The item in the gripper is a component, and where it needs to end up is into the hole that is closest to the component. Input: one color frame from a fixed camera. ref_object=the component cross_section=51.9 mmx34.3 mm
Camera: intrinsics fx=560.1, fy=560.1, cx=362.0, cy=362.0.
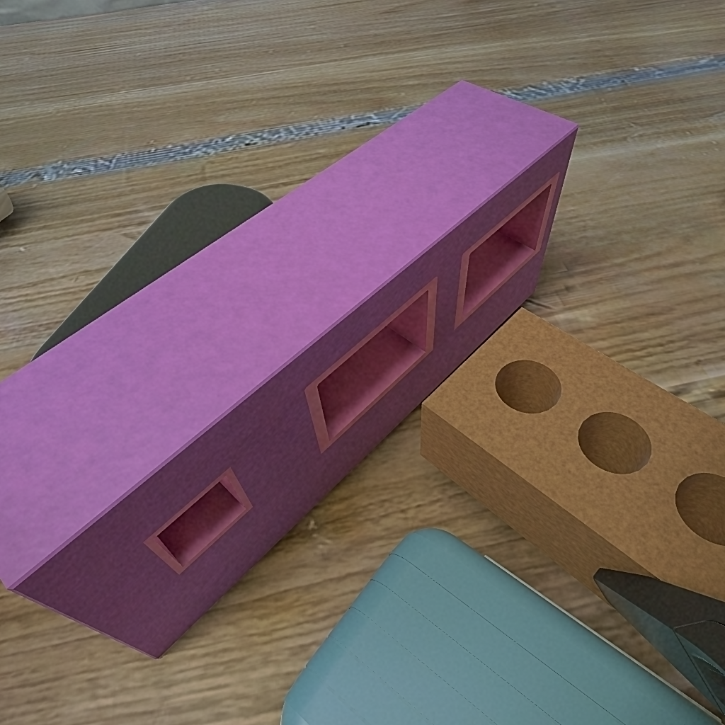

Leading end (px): (470, 381)
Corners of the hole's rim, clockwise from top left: (316, 385), (428, 289), (425, 352), (329, 441)
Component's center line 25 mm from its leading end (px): (531, 423)
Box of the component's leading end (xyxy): [420, 305, 522, 454]
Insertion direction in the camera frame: [-0.72, -0.53, 0.45]
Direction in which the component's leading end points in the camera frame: [-0.71, -0.53, 0.46]
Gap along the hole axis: 2.63 cm
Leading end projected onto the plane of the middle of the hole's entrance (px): (412, 342)
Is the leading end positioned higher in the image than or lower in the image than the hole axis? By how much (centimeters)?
1.41 cm higher
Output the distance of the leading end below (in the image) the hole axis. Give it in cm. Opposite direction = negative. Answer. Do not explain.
-1.41
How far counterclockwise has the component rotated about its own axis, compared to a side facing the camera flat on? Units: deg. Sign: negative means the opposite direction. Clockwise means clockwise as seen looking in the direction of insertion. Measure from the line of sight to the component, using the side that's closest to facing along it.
-31
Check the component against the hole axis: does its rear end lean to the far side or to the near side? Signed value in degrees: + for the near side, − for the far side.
+1
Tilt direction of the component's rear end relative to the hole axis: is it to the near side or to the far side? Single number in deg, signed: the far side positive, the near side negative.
-1
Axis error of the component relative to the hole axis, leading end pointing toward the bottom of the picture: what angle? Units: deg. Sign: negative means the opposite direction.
0
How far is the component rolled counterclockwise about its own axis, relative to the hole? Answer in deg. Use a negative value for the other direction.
0
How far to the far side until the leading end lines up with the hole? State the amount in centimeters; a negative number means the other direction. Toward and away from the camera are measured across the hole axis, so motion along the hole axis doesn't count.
-1.22
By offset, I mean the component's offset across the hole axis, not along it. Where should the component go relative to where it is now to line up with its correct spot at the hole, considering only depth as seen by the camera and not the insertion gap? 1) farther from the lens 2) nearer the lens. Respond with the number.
2
